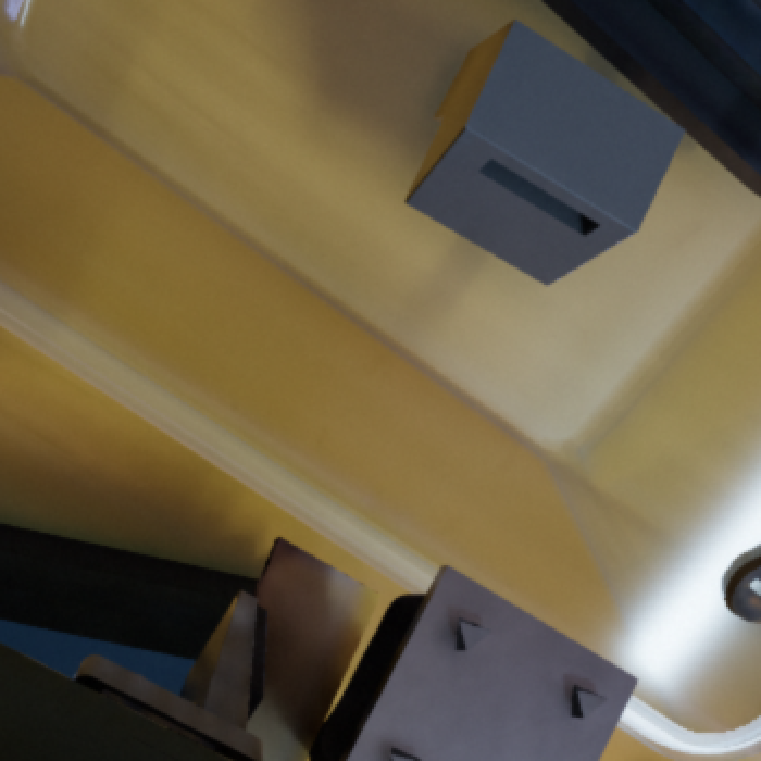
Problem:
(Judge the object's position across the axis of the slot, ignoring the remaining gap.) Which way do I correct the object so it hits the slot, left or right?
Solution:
right

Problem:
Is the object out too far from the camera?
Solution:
No

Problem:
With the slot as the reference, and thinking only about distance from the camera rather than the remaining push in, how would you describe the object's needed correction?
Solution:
Further from the camera

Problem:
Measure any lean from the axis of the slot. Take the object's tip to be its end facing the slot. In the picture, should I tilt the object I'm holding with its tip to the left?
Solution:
No

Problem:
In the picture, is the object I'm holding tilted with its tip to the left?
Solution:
Yes

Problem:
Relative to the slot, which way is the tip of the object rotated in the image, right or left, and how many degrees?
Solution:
Left, 2 degrees

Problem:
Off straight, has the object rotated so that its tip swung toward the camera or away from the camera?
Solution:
Away from the camera

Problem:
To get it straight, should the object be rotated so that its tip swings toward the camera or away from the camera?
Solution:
Toward the camera

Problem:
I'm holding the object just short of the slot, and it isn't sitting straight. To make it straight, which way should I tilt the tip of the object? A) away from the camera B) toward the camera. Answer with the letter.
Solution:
B
